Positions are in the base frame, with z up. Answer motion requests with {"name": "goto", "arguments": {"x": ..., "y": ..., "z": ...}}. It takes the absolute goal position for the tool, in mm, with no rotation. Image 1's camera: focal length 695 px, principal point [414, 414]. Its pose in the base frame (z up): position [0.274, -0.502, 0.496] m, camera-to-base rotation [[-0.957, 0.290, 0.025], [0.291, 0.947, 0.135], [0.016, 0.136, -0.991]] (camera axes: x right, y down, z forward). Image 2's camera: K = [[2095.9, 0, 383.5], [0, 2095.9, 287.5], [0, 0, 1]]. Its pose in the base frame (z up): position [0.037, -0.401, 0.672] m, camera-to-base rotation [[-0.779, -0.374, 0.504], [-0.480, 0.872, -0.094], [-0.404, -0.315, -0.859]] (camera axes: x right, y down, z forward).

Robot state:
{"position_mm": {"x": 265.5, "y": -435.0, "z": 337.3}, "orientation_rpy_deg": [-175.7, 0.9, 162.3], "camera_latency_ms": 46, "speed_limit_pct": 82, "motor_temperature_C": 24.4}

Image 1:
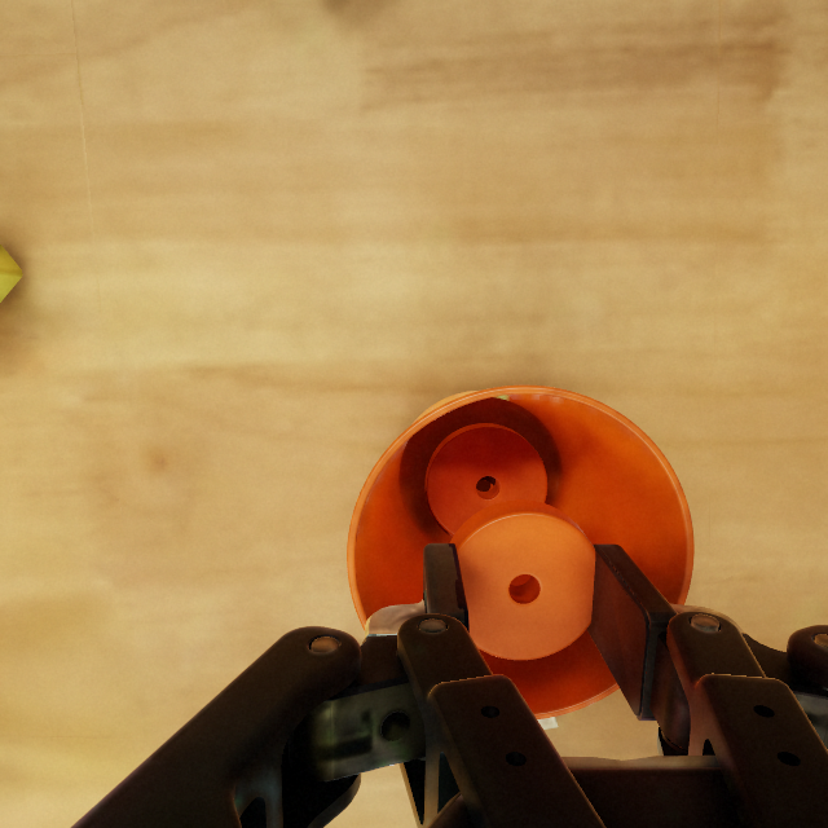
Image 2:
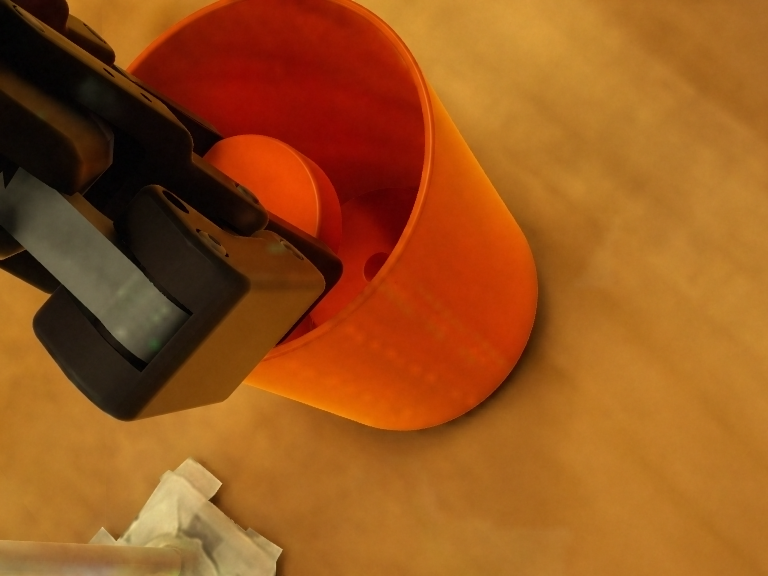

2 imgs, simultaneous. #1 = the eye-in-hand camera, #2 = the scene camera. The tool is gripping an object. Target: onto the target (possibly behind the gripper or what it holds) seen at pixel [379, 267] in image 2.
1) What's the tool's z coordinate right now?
337.3
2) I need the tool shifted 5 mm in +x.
{"name": "goto", "arguments": {"x": 270.5, "y": -435.0, "z": 337.3}}
